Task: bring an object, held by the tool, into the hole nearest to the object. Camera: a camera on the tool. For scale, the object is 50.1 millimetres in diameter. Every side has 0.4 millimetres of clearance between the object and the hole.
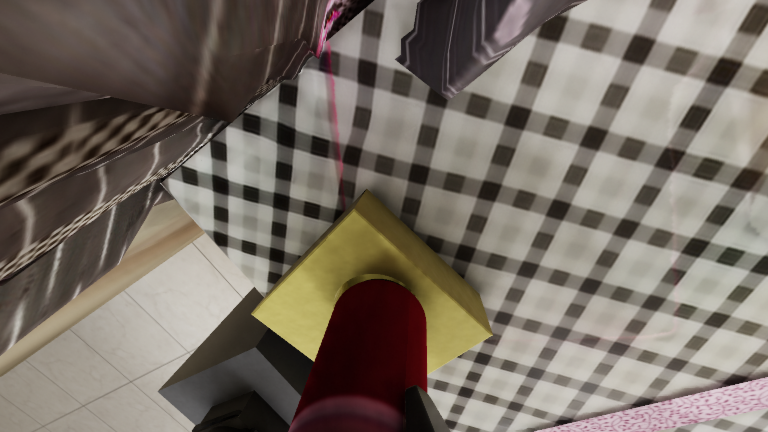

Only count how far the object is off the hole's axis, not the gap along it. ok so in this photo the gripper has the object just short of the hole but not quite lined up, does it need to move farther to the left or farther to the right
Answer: farther to the left
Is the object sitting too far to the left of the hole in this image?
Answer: No
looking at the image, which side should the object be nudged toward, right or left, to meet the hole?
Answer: left
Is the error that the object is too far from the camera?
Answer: No
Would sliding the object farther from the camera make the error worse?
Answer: No
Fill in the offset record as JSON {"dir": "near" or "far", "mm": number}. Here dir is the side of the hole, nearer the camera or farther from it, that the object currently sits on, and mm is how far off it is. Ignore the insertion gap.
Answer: {"dir": "near", "mm": 2}
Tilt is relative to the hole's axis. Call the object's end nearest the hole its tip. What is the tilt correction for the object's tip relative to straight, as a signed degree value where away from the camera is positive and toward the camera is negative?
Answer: -8°
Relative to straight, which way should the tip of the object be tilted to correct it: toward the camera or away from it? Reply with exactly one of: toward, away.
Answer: toward
